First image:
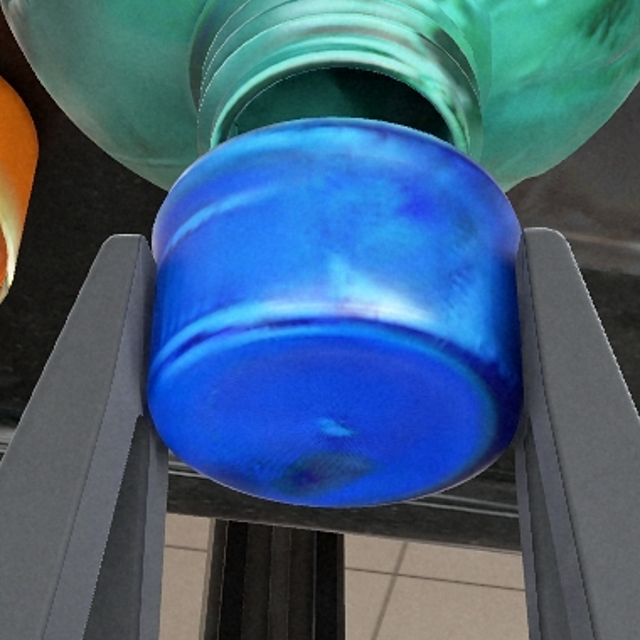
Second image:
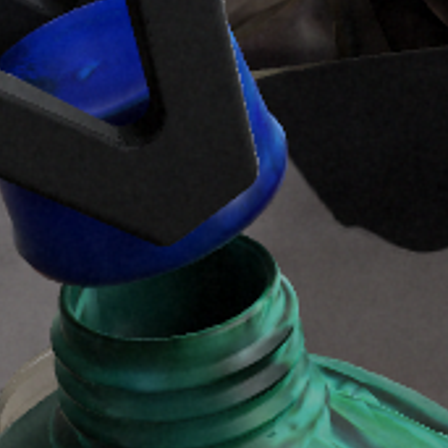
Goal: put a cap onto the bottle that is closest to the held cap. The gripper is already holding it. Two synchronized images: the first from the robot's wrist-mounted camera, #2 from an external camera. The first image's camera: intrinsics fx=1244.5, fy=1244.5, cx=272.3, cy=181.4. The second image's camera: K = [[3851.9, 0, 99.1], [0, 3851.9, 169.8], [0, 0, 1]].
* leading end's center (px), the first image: (336, 241)
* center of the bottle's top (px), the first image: (339, 171)
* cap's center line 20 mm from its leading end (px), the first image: (333, 423)
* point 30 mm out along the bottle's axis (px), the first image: (340, 379)
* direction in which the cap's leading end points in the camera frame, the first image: [0.04, -0.75, 0.66]
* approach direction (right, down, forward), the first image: [0.04, -0.59, 0.81]
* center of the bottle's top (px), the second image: (167, 282)
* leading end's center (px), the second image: (154, 199)
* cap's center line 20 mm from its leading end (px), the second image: (96, 64)
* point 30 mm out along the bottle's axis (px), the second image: (133, 66)
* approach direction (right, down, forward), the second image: [0.14, 0.86, 0.49]
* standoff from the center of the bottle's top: 11.5 mm
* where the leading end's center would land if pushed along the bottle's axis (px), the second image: (167, 281)
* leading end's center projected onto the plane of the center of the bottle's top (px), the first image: (335, 171)

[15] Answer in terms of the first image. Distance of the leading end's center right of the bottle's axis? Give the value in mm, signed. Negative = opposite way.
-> -0.4

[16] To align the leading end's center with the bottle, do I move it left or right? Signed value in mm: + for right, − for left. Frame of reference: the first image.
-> 0.4

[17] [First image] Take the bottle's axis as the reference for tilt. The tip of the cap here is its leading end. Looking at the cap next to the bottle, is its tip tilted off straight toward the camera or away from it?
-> Its tip is tilted off toward the camera.

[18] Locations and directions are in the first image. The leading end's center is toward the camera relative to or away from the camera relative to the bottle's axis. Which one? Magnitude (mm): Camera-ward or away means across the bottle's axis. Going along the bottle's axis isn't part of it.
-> 0.0 mm
